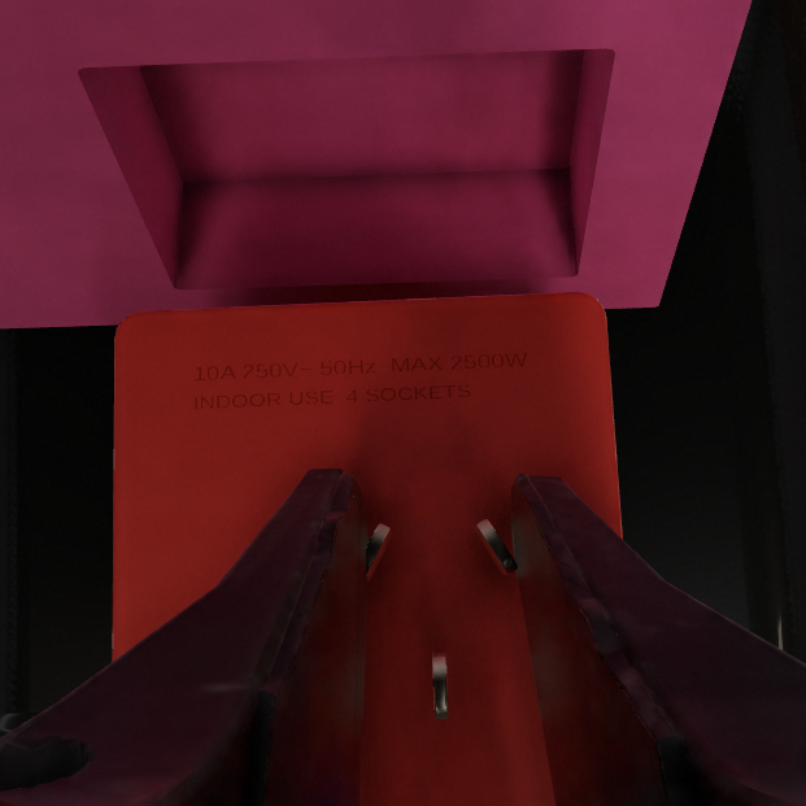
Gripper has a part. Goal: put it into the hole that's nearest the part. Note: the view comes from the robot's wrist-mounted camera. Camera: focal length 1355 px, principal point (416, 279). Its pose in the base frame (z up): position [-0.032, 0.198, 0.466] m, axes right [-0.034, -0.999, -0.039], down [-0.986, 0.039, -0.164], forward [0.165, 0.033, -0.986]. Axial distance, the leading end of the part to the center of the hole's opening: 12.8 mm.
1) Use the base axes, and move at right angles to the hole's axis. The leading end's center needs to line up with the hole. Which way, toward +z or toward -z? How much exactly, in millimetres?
+z, 20.3 mm

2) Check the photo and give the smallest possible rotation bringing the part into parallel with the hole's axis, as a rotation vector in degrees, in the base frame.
[0, 13, -1]

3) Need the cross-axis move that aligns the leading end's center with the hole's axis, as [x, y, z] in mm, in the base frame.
[6.0, -0.6, 20.3]

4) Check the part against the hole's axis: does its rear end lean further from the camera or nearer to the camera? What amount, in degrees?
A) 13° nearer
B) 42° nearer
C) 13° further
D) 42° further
C

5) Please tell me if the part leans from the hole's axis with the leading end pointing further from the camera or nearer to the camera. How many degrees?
Nearer, 13°

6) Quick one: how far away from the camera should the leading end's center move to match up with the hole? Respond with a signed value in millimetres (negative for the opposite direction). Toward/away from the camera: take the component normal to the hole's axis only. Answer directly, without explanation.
-21.2

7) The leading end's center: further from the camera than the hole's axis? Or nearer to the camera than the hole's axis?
Further

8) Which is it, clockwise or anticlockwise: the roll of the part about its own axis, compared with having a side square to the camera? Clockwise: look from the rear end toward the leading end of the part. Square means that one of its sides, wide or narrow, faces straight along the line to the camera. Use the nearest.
Anticlockwise
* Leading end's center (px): (370, 340)
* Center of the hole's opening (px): (362, 187)
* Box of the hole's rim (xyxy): [75, 47, 616, 290]
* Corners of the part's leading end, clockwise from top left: (118, 309), (600, 288), (559, 362), (199, 378)
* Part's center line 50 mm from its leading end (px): (383, 707)
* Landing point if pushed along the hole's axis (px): (370, 259)
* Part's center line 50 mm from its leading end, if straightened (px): (373, 704)
